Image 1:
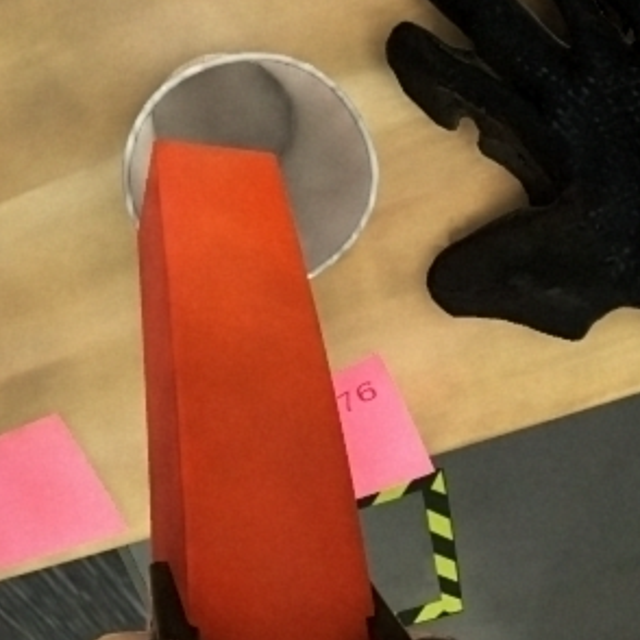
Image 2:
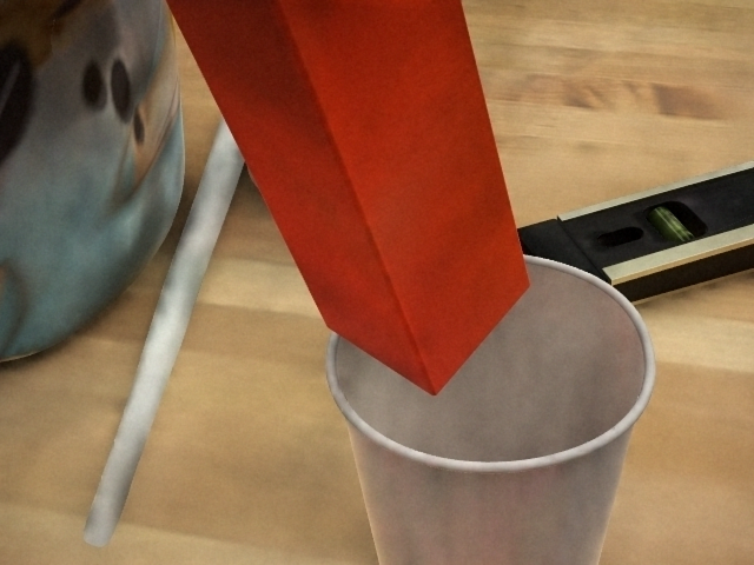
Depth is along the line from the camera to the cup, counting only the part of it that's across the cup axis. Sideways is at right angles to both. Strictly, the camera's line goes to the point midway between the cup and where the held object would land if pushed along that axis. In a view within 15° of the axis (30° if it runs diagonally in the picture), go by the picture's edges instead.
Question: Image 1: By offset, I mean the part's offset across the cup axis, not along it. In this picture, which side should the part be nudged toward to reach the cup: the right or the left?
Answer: It should be nudged toward the right.
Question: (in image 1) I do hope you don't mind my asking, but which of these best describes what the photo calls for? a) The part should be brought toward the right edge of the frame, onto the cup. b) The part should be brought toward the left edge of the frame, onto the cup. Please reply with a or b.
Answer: a
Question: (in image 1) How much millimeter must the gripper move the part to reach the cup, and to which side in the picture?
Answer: 15.7 mm to the right
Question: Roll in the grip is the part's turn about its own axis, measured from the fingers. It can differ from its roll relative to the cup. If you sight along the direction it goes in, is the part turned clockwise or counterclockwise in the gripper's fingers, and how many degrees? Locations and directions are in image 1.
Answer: Clockwise, 5 degrees
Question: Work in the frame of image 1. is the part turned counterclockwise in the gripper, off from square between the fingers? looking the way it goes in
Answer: no
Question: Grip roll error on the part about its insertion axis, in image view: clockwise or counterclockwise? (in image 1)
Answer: clockwise
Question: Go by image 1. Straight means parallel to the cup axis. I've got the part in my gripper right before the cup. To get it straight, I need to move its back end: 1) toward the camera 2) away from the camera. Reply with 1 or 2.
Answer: 1
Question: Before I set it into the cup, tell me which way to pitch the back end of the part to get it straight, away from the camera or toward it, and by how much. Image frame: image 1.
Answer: Toward the camera by 19°
